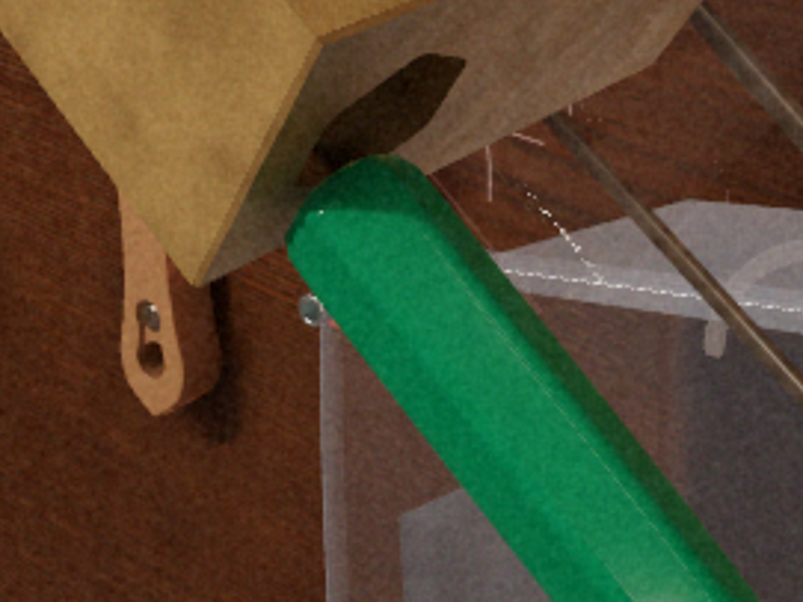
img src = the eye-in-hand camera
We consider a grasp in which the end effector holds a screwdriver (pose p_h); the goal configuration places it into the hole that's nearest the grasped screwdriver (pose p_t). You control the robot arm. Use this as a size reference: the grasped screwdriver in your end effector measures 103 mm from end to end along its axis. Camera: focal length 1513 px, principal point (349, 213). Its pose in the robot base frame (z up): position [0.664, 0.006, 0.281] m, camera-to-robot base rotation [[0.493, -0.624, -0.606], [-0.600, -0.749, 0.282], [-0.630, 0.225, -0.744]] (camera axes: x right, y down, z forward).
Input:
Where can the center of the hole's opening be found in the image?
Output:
(381, 123)
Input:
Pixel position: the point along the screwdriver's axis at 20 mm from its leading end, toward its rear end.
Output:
(500, 400)
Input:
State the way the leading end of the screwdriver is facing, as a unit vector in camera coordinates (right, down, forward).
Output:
[-0.59, -0.75, 0.28]
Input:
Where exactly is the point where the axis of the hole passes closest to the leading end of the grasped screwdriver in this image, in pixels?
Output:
(392, 136)
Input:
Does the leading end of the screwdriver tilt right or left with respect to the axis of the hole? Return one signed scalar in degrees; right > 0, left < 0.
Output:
1
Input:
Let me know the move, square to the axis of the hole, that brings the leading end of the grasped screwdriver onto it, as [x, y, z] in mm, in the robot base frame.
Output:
[4.6, 0.0, -3.4]
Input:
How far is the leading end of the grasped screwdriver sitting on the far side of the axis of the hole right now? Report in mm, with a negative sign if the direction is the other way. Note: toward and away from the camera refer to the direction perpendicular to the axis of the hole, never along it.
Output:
0.1
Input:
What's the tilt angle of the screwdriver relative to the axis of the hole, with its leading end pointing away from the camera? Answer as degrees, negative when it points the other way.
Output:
0
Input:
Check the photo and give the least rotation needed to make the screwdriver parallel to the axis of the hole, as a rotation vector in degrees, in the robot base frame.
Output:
[0, 0, 0]
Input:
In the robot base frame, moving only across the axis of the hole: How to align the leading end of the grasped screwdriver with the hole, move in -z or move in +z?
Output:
-z
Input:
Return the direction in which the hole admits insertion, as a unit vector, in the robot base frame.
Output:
[0.00, 1.00, 0.00]
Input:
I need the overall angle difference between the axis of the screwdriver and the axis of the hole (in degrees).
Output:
1
